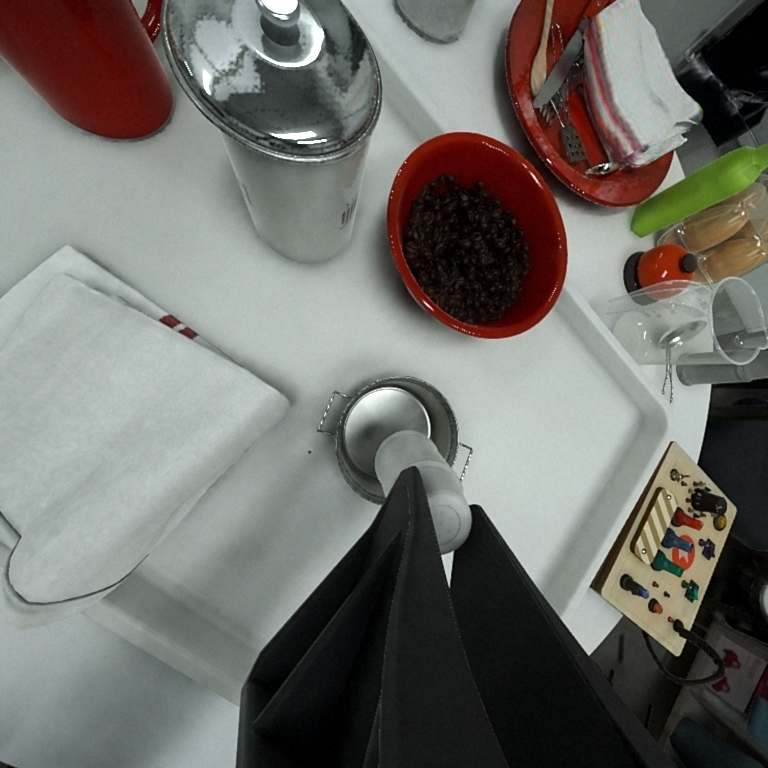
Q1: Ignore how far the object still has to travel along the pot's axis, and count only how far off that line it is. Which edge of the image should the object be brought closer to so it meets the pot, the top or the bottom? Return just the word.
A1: top
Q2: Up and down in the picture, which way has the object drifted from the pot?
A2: Down
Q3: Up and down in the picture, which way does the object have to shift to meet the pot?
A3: Up
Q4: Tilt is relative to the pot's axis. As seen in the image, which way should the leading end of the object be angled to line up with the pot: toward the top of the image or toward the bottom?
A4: bottom
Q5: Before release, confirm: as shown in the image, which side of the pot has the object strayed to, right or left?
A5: Left
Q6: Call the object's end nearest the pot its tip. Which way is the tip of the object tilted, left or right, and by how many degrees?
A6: Right, 8.6 degrees
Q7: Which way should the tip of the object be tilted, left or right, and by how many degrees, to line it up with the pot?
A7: Left, 8.6 degrees
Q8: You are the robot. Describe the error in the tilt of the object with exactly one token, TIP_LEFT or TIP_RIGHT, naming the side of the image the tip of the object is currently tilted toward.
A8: TIP_RIGHT
